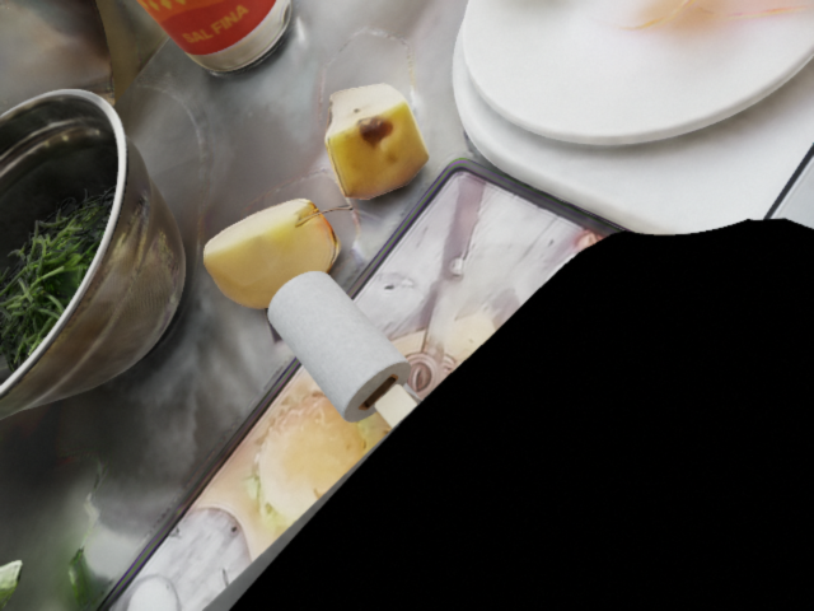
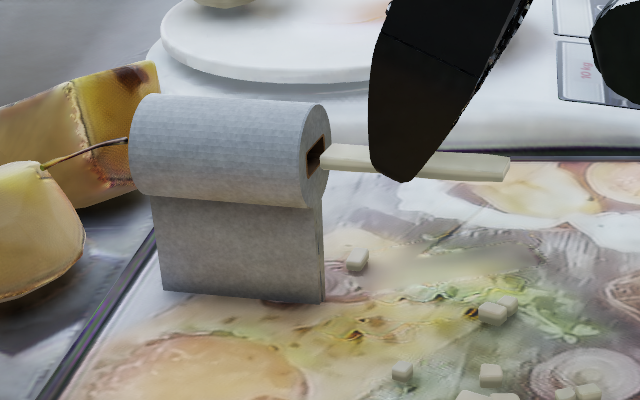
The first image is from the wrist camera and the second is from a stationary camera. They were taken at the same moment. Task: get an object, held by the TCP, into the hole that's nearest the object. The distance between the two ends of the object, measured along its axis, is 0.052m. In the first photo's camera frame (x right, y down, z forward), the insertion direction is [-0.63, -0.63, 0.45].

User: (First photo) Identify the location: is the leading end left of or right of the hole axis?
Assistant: right
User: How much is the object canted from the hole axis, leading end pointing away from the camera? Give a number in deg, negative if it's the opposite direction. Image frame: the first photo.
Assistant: 0
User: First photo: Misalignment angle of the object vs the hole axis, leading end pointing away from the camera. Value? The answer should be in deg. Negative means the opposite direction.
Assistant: 0
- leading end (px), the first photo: (386, 394)
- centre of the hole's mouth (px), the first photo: (379, 392)
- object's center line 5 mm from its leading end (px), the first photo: (395, 405)
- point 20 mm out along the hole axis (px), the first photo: (415, 436)
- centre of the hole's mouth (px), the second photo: (315, 156)
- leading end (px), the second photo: (325, 155)
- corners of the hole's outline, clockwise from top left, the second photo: (323, 134), (324, 157), (308, 177), (306, 154)
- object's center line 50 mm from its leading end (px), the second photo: (499, 169)
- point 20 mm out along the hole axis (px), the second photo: (384, 161)
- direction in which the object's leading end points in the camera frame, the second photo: [-0.95, -0.09, 0.31]
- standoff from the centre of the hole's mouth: 2.3 mm
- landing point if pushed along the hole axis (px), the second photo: (317, 155)
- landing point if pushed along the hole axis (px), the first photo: (382, 389)
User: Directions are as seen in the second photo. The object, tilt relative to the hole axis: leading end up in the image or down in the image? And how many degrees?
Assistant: 0°
